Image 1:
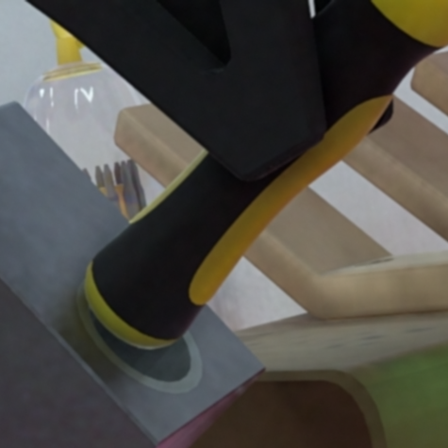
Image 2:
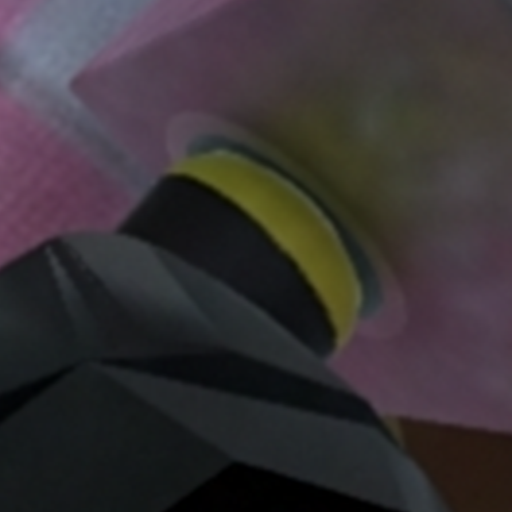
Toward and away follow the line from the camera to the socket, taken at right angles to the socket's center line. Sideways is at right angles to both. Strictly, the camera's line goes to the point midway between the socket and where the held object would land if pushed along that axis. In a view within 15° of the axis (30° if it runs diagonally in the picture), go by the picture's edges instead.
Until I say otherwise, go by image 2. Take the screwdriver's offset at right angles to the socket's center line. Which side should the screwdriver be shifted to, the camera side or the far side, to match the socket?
The far side, 4.0 mm.

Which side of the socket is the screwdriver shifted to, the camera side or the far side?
The camera side, 4.0 mm.

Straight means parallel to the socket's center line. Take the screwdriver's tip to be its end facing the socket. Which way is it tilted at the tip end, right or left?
right
